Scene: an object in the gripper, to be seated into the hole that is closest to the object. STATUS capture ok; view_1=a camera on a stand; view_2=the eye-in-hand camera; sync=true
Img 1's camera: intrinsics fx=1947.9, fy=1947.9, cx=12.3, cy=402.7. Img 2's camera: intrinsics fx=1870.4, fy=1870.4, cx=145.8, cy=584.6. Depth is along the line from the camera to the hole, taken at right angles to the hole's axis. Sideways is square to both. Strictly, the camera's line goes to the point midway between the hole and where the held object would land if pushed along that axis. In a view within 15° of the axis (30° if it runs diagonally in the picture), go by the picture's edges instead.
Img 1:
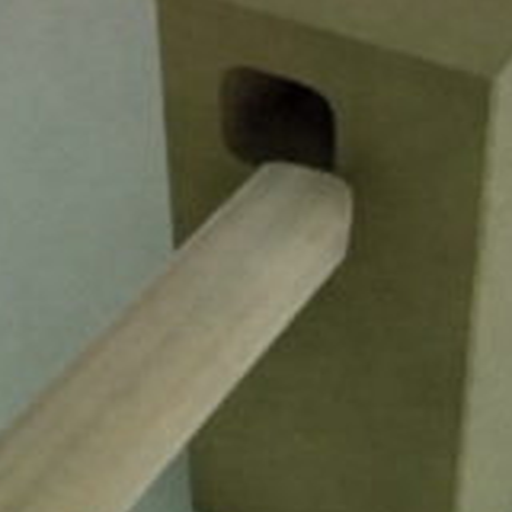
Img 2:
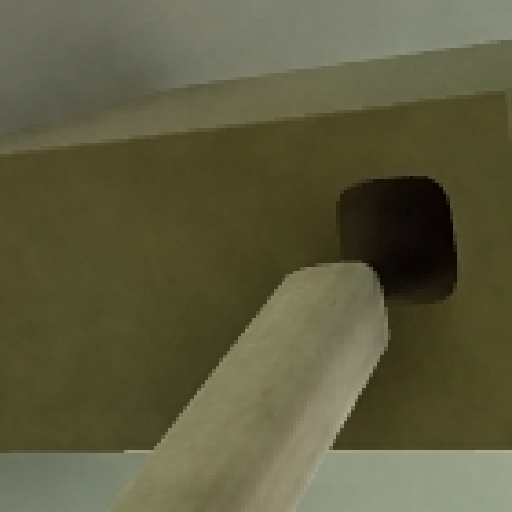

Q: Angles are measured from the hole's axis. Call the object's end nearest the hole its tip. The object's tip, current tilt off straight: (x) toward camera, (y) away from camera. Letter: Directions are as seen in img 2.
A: y
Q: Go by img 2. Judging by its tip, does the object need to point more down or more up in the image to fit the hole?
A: down
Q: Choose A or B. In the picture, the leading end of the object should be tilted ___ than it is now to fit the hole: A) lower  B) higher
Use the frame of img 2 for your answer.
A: A
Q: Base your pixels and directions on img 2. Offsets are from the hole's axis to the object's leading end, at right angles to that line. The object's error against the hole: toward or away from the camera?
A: Away
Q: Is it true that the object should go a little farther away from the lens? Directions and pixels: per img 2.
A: No
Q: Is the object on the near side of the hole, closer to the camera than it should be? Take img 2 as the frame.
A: No
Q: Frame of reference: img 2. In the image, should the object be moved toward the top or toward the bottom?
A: Top
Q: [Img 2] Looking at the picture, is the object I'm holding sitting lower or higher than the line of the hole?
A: lower
